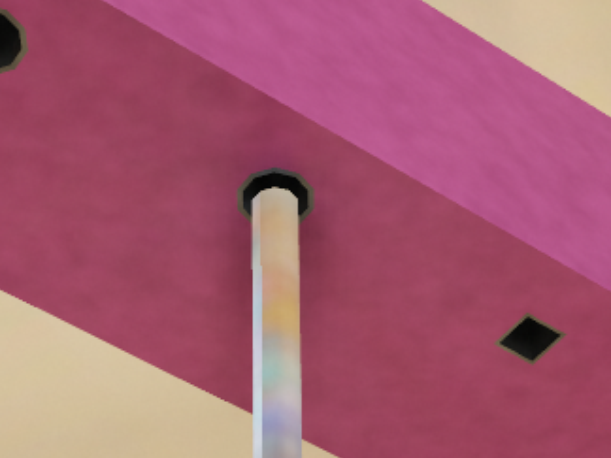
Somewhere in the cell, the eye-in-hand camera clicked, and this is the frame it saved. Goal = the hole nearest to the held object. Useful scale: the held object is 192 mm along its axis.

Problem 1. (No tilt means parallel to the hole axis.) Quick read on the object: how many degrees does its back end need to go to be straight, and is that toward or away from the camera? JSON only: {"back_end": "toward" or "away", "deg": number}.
{"back_end": "toward", "deg": 6}

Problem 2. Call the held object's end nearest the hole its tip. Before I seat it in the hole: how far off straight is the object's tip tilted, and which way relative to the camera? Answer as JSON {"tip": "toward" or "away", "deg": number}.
{"tip": "toward", "deg": 6}

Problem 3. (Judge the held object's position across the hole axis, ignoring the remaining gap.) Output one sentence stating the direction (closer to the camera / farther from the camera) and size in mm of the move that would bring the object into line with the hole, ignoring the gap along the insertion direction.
Move it 2 mm farther from the camera.
